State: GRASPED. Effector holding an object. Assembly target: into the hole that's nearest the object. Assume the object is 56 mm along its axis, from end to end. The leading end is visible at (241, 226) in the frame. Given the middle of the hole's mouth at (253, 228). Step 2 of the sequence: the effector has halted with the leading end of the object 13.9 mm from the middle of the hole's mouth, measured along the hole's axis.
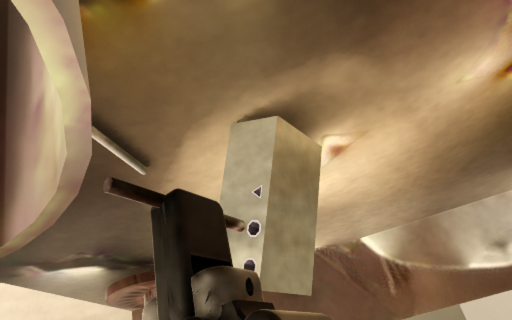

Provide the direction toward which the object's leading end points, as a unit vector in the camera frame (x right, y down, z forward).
[0.61, 0.32, 0.72]

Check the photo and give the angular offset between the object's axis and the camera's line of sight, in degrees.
42°

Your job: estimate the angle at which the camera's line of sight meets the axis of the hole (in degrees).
38°

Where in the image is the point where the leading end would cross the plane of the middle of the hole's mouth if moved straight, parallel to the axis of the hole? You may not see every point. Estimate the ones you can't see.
(262, 232)

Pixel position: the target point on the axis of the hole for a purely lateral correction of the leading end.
(231, 221)

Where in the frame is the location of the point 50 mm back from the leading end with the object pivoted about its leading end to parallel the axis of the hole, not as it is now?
(128, 193)

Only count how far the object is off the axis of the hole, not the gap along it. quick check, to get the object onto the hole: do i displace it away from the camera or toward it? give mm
away from the camera, 4.9 mm

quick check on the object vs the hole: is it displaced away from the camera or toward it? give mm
toward the camera, 4.9 mm

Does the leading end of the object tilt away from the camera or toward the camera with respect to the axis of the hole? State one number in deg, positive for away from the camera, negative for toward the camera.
-2

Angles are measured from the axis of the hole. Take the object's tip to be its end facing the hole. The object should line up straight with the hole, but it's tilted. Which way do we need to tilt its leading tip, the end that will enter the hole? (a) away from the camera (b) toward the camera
a

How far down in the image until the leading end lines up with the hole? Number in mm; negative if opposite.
-0.6

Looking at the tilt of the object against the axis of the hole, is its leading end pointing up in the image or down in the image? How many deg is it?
Down, 1°

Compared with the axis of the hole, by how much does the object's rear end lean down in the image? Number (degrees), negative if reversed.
-1
